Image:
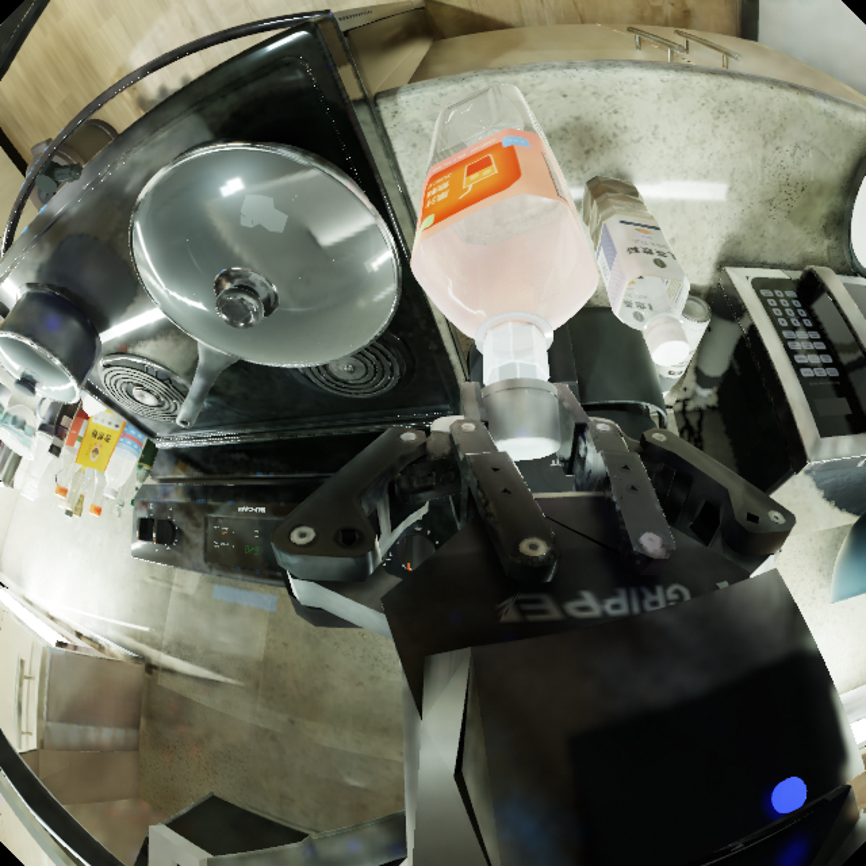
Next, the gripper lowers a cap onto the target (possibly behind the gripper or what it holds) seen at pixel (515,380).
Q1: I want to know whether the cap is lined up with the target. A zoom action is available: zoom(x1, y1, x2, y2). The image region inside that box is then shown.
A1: zoom(430, 330, 590, 490)
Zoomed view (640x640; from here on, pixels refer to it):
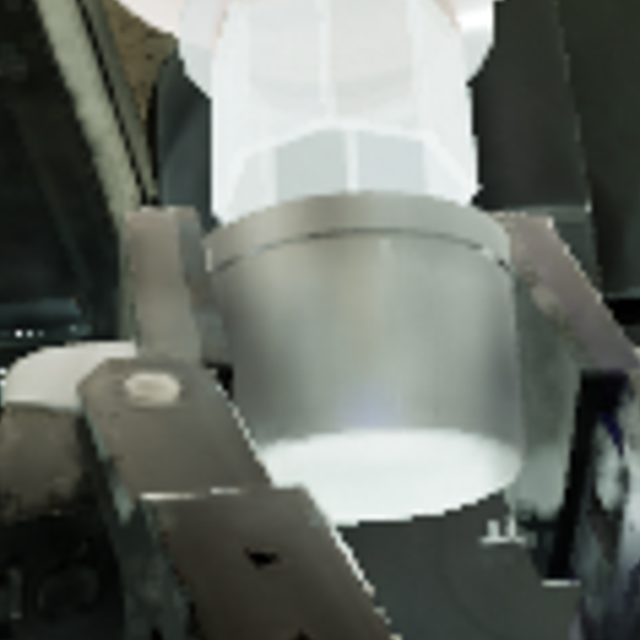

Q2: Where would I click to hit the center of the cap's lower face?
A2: (348, 256)

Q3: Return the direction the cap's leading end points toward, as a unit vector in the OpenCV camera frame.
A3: [0.00, -0.94, 0.34]

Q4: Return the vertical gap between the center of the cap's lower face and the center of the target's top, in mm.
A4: 4.8

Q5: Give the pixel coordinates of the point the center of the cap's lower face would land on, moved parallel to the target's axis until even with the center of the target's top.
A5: (346, 216)

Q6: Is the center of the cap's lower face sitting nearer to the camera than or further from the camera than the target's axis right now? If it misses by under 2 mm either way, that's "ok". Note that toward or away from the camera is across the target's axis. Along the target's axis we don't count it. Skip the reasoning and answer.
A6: Further

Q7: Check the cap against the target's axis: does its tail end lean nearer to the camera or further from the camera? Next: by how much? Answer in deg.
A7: 9.5° further
